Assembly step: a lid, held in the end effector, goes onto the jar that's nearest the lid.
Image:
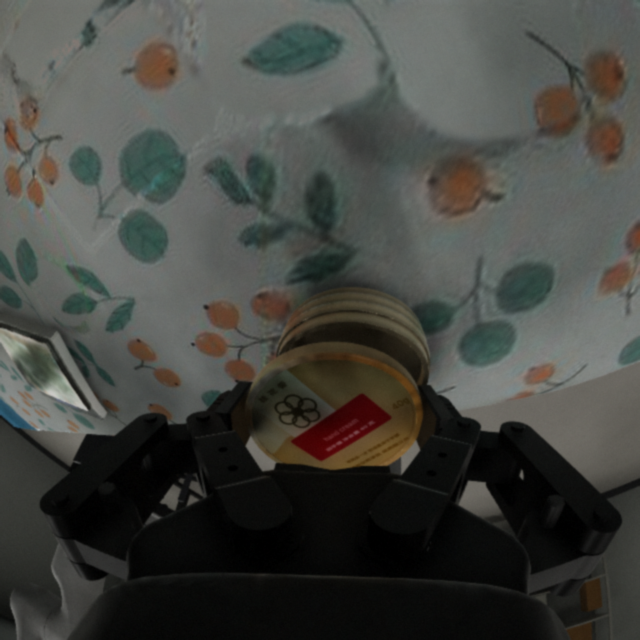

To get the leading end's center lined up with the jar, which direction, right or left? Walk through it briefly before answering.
Leading end at (334, 415), jar at (351, 380)
Gap along the axis ≈ 19.8 mm
Pushed straight on, it lands at (338, 380)
Its miss has a component of 13.7 px left
Scale that way ≈ 2.15 px/mm
Offset = 13.7 / 2.15 = 6.4 mm
Answer: right

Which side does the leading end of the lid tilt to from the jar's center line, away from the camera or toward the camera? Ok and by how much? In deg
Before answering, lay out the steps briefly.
Leading end at (334, 415)
10 mm back along its center line: (333, 432)
If it were straight, that would be at (331, 435)
The difference has a component of 2.8 px toward the camera
At about 1.17 px/mm, that's 2.8 / 1.17 = 2.4 mm
Its rear end leans asin(2.4 / 10) = 14° that way, so its leading end points away from the camera
Answer: away, 14 deg

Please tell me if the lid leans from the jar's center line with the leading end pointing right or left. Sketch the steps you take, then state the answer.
Leading end at (334, 415)
10 mm back along its center line: (333, 432)
If it were straight, that would be at (331, 435)
The difference has a component of 1.7 px right
At about 2.46 px/mm, that's 1.7 / 2.46 = 0.7 mm
Its rear end leans asin(0.7 / 10) = 4° that way, so its leading end points left
Answer: left

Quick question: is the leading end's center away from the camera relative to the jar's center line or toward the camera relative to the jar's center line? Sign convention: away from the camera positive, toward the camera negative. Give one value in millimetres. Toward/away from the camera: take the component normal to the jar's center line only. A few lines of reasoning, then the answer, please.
Leading end at (334, 415), jar at (351, 380)
Gap along the axis ≈ 19.8 mm
Pushed straight on, it lands at (338, 380)
Its miss has a component of 1.2 px away from the camera
Scale that way ≈ 1.34 px/mm
Offset = 1.2 / 1.34 = 0.9 mm
Answer: 0.9
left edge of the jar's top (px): (275, 372)
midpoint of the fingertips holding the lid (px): (334, 402)
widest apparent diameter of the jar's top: 153 px
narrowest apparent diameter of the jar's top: 98 px
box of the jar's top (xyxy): [275, 322, 428, 420]
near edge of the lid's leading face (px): (337, 341)
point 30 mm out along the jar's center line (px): (347, 436)
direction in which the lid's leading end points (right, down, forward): [0.05, -0.46, 0.89]
